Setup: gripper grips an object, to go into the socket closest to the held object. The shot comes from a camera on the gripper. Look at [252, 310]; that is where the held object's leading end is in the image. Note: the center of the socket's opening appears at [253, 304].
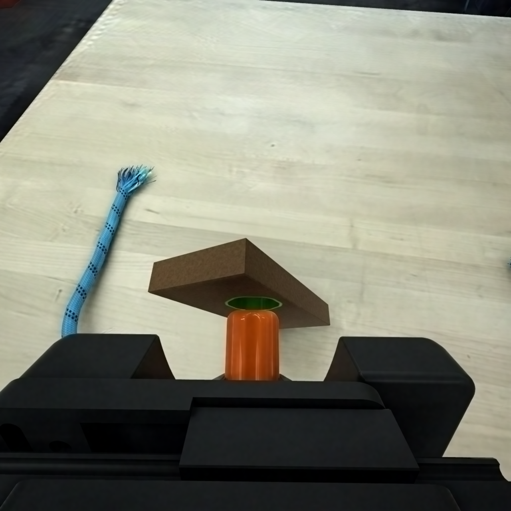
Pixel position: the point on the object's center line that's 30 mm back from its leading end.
[252, 366]
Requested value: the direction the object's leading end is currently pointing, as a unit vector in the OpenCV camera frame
[0.01, -0.97, 0.25]
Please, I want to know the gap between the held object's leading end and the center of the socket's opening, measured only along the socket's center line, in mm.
8.9 mm
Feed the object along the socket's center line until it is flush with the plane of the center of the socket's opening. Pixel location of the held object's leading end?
[253, 295]
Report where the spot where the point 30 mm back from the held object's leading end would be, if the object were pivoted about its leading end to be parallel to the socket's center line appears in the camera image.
[251, 367]
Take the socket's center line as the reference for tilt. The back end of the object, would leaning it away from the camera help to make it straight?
No
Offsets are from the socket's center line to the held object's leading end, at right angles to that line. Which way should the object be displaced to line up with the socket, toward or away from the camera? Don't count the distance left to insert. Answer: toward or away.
away
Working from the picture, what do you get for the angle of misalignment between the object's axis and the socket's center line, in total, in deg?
10.9 degrees
